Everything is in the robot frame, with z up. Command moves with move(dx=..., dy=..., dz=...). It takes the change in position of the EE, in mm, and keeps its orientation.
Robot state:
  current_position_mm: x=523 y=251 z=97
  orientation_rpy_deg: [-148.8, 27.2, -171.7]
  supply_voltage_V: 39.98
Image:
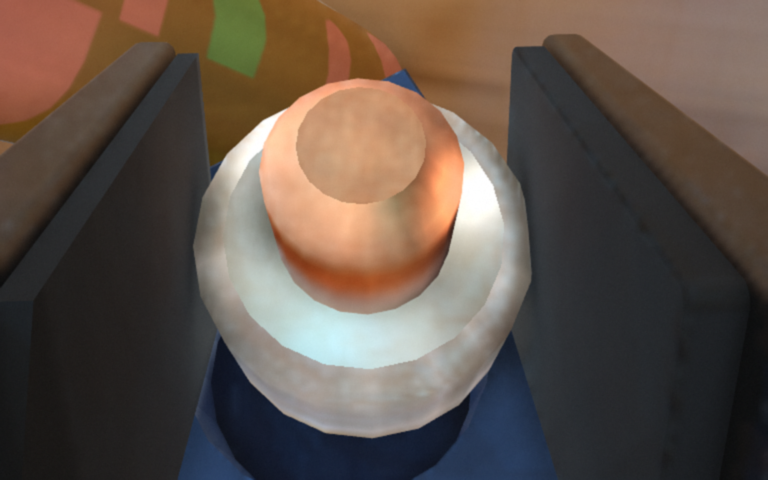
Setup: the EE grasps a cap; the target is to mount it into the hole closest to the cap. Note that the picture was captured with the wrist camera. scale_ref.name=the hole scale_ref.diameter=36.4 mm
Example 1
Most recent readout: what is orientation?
[-148.8, 27.2, -171.7]
